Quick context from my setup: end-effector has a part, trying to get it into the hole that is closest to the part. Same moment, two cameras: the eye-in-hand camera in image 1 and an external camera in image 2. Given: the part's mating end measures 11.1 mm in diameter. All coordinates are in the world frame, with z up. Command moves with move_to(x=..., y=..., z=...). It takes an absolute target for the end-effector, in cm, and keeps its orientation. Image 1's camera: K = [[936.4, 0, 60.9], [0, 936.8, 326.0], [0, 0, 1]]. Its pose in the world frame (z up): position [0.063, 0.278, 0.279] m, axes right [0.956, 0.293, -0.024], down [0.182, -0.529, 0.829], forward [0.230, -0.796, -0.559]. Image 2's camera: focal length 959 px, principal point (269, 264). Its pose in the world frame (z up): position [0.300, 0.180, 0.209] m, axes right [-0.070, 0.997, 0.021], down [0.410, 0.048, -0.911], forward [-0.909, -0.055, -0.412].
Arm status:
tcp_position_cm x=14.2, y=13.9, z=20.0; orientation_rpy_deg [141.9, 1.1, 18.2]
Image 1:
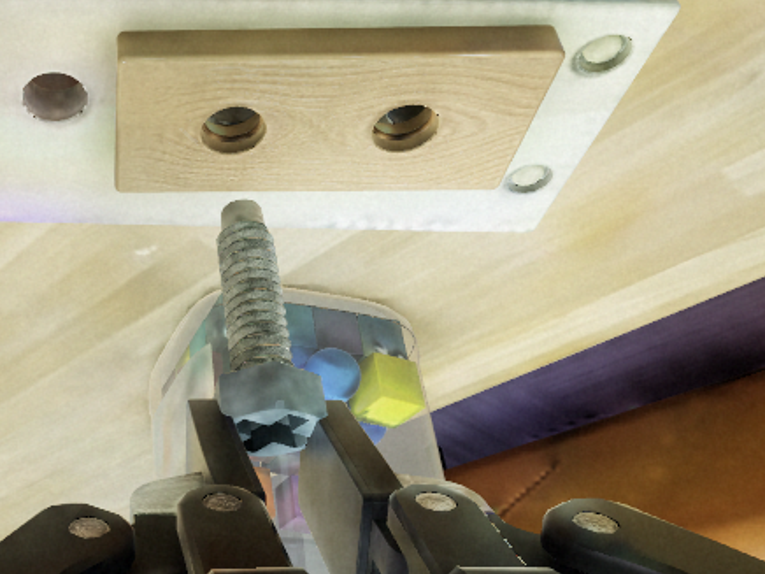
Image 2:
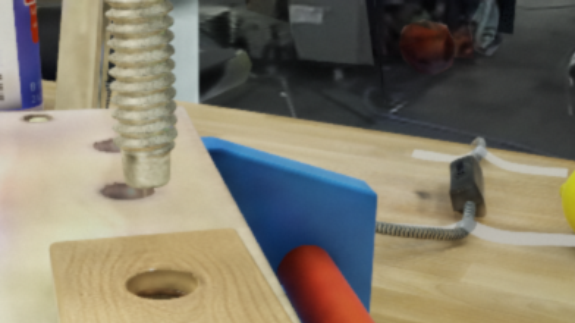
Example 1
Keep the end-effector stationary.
move_to(x=14.2, y=13.9, z=20.0)
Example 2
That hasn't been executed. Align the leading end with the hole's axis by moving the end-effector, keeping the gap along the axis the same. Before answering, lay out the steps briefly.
Now at x=14.2, y=13.9, z=20.0
Move by x=-0.1, y=0.2, z=0.0
x: 14.2 - 0.1 = 14.1
y: 13.9 + 0.2 = 14.1
z: 20.0 + 0.0 = 20.0
Answer: move_to(x=14.1, y=14.1, z=20.0)
